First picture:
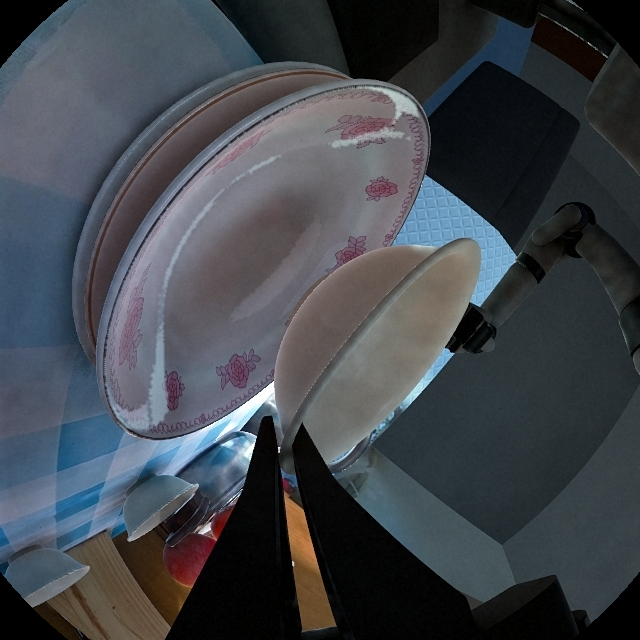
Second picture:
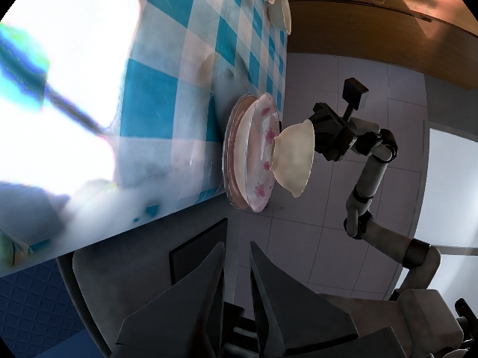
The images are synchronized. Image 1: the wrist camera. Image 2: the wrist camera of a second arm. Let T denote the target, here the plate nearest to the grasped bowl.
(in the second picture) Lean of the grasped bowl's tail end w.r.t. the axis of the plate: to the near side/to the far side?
Far side
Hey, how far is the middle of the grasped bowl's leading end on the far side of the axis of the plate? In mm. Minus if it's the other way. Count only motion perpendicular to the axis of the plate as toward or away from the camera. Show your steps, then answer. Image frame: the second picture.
The second picture: leading end at [272, 153], plate at [267, 152]
The first picture: leading end at [328, 314], plate at [304, 298]
Let g be the gap along the axis, d the offset away from the second picture's camera, and s the offset downward in the second picture
s ≈ 0.6 mm
In the second picture it looks 7.7 mm out along the axis: 0.97 g + 0.25 d = 7.7
In the first picture it looks 12.9 mm out along the axis: 0.95 g - 0.3 d - 0.04 s = 12.9
Solving: g = 10.5 mm, d = -9.9 mm
Answer: -9.9
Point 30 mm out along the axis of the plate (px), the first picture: [357, 344]
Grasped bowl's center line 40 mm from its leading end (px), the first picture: [394, 369]
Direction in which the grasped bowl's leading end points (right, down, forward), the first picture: [-0.65, -0.56, 0.52]
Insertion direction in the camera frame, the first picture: [-0.73, -0.64, 0.21]
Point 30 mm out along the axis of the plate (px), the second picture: [286, 154]
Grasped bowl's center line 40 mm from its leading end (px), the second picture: [299, 157]
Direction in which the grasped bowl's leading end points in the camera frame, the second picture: [-0.99, -0.15, 0.05]
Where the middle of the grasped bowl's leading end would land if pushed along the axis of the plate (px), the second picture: [265, 152]
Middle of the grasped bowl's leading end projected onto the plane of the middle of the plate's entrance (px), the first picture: [311, 299]
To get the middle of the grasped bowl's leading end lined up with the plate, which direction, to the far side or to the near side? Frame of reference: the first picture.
Near side
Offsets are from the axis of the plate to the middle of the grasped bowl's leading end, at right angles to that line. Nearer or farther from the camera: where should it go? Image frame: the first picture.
nearer
